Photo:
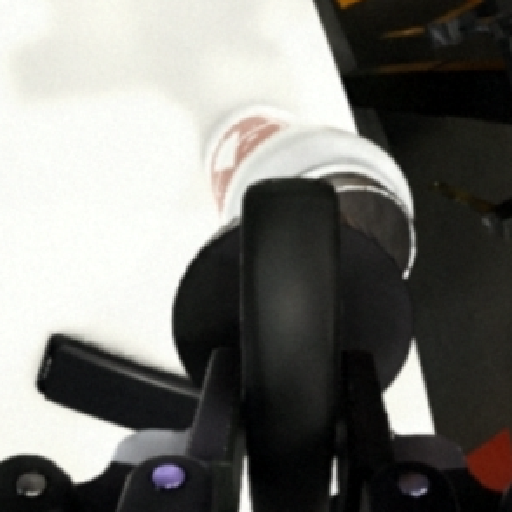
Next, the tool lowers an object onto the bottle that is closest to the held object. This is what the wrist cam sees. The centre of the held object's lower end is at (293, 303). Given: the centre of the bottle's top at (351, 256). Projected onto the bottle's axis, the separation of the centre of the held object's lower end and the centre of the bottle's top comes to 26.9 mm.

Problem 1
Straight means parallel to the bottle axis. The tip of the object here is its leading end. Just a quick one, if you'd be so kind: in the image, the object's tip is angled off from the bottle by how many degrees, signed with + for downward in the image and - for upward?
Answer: +5°
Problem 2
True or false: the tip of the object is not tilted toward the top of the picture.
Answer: True
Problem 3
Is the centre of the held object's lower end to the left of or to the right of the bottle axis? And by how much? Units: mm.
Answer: left, 29.6 mm
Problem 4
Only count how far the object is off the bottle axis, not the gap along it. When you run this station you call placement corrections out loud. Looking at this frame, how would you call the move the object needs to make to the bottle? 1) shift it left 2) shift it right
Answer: 2
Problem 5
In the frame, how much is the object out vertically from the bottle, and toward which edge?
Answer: 2.9 mm, toward the bottom edge
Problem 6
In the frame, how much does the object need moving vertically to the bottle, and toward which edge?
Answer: 2.9 mm, toward the top edge
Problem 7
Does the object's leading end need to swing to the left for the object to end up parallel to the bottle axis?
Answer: yes
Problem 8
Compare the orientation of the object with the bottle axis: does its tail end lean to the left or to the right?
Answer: left
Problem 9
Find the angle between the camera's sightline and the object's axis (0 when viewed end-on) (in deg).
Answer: 24°
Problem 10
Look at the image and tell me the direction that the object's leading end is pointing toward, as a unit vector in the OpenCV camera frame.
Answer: [0.06, -0.12, 0.99]
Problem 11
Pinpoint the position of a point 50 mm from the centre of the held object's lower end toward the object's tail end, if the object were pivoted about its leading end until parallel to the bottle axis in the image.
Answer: (343, 402)
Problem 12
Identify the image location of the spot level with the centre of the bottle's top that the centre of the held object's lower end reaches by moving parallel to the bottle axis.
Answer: (277, 269)
